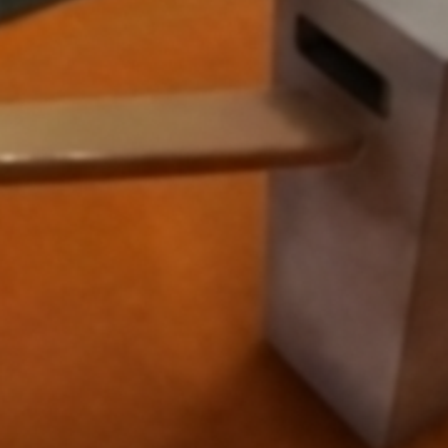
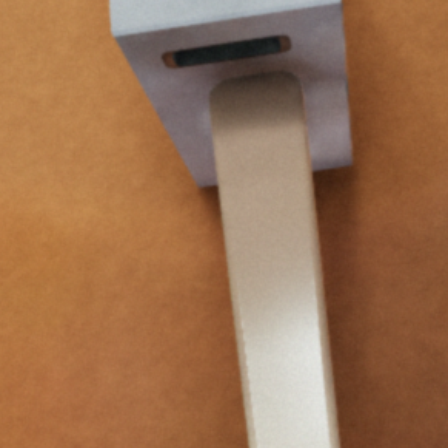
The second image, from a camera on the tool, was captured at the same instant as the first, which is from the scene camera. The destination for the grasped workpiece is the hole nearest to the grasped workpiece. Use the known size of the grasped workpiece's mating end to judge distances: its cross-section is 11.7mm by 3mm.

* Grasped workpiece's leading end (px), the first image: x=338, y=123
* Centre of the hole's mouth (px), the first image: x=340, y=65
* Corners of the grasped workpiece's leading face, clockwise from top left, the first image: x=311, y=85, x=377, y=138, x=367, y=163, x=301, y=109
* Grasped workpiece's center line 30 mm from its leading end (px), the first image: x=98, y=140
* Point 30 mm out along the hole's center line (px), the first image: x=85, y=172
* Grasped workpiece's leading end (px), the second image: x=254, y=79
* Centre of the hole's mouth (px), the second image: x=226, y=52
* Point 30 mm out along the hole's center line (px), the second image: x=255, y=307
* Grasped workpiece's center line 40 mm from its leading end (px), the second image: x=288, y=386
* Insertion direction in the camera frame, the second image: [-0.11, -0.87, 0.48]
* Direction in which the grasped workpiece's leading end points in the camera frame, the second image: [-0.08, -0.64, 0.77]
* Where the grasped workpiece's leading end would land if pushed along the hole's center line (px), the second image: x=252, y=64
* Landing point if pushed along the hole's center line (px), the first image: x=353, y=116
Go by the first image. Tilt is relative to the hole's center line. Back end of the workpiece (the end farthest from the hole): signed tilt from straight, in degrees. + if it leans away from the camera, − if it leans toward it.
-16°
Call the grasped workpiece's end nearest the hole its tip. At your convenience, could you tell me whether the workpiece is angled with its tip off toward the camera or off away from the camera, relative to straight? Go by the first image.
Away
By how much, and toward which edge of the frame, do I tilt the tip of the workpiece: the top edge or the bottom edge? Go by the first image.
14° toward the top edge
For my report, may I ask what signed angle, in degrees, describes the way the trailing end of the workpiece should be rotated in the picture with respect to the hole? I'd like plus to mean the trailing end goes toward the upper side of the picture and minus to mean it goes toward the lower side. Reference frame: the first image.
-14°
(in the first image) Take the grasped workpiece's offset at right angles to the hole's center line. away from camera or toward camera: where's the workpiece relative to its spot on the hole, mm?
away from camera, 2 mm
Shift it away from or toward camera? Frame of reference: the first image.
Toward
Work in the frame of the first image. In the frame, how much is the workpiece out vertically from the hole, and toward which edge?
5 mm, toward the bottom edge
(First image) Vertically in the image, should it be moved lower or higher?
Higher
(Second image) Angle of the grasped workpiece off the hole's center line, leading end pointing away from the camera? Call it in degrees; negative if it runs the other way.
+21
